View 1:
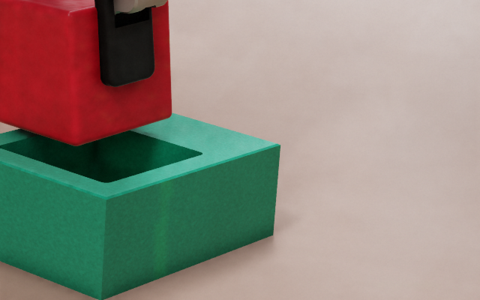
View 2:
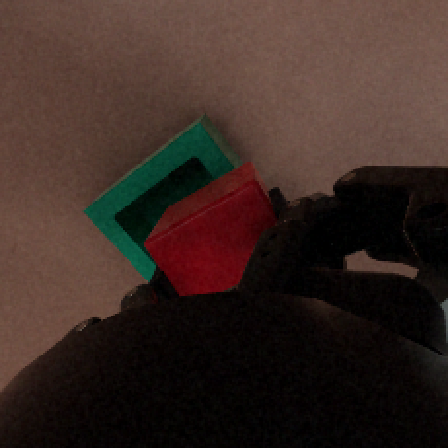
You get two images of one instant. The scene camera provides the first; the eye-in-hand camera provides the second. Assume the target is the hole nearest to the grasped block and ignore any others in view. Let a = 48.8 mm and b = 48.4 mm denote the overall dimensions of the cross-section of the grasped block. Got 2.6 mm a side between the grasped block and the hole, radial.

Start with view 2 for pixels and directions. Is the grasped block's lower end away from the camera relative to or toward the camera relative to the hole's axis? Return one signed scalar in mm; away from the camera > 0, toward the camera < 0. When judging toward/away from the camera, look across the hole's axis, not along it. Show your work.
View 2: leading end at (232,225), hole at (186,226)
View 1: leading end at (83,120), hole at (101,150)
Let g be the gap along the axis, d the offset away from view 2's camera, and s the offset to the right in view 2
s ≈ 22.6 mm
In view 2 it looks -7.2 mm out along the axis: 0.41 g + 0.9 d - 0.12 s = -7.2
In view 1 it looks 10.9 mm out along the axis: 0.95 g + 0.01 d + 0.3 s = 10.9
Solving: g = 4.4 mm, d = -7.0 mm
=> -7.0

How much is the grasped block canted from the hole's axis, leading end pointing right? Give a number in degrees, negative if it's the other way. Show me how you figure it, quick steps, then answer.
Leading end at (232,225)
30 mm back along its center line: (231,247)
If it were straight, that would be at (231,253)
The difference has a component of 0.9 px left
At about 2.36 px/mm, that's 0.9 / 2.36 = 0.4 mm
Its back end leans asin(0.4 / 30) = 1° that way, so its leading end points right
=> 1

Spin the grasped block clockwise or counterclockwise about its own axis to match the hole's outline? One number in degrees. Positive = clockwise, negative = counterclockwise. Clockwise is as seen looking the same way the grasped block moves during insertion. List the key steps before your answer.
Across its leading end, its midline runs from (190,248) to (274,201)
Matched to the hole, that would run from (193,252) to (271,197)
So it's rolled about 6° clockwise
=> -6

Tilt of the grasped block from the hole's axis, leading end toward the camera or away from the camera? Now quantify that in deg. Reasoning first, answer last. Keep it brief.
Leading end at (232,225)
30 mm back along its center line: (231,247)
If it were straight, that would be at (231,253)
The difference has a component of 5.8 px toward the camera
At about 2.14 px/mm, that's 5.8 / 2.14 = 2.7 mm
Its back end leans asin(2.7 / 30) = 5° that way, so its leading end points away from the camera
=> away, 5 deg

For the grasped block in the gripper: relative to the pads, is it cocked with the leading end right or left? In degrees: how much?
right, 1 deg

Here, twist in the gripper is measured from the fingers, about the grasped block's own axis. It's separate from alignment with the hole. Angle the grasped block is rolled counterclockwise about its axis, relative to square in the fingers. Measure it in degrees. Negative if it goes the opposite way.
0
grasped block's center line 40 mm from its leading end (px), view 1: (78,16)
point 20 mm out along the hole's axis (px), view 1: (103,97)
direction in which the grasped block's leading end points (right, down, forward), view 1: [0.02, 0.95, 0.32]
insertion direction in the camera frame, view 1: [-0.07, 0.95, 0.29]
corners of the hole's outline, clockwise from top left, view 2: (111,216), (195,154), (260,236), (178,290)
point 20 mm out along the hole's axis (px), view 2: (181,243)
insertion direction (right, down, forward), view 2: [0.01, -0.32, 0.95]
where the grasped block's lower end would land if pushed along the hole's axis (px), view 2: (232,221)
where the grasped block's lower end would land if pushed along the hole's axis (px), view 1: (82,131)

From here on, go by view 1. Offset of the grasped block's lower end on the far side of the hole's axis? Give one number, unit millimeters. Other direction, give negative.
22.5
